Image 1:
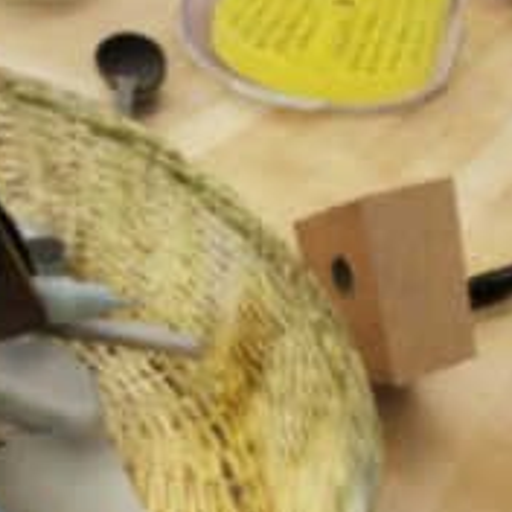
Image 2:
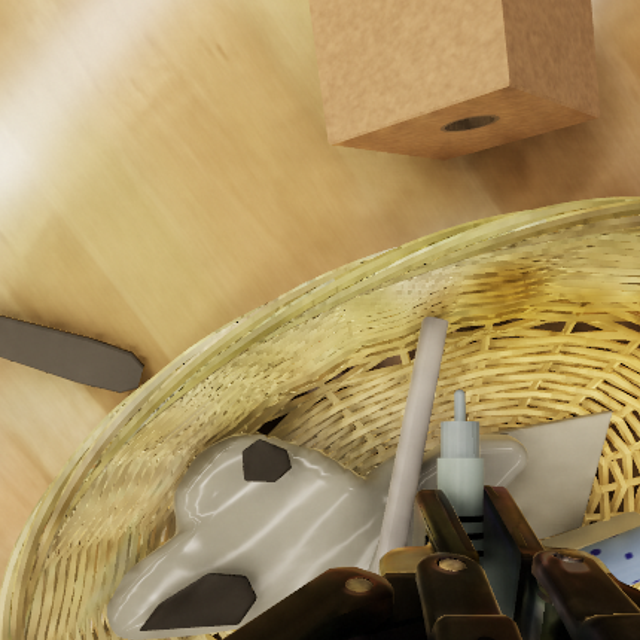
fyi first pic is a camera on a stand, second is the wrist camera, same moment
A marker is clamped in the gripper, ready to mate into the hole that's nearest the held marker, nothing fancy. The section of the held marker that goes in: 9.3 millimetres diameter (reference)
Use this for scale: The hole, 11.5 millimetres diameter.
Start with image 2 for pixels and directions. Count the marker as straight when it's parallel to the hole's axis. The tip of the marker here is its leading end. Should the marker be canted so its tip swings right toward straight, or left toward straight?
Left
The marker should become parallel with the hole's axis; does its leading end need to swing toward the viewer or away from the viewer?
toward
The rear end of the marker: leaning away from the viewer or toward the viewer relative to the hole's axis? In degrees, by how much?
15° toward
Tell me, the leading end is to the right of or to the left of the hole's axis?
left
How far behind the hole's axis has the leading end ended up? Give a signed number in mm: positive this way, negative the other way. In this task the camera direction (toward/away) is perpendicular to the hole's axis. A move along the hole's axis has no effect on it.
-3
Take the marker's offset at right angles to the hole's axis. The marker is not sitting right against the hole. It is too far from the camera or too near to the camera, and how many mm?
Too near to the camera, by 3 mm.
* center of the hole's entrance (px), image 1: (342, 277)
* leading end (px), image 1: (138, 303)
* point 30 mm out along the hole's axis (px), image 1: (255, 301)
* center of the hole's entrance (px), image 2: (469, 123)
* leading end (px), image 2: (459, 389)
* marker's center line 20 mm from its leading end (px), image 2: (460, 471)
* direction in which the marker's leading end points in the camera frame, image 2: [0.00, -1.00, 0.08]
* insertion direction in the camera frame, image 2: [-0.14, -0.98, -0.16]
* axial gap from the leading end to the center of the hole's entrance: 61 mm
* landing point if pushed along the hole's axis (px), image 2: (429, 128)
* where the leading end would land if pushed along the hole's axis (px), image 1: (327, 254)
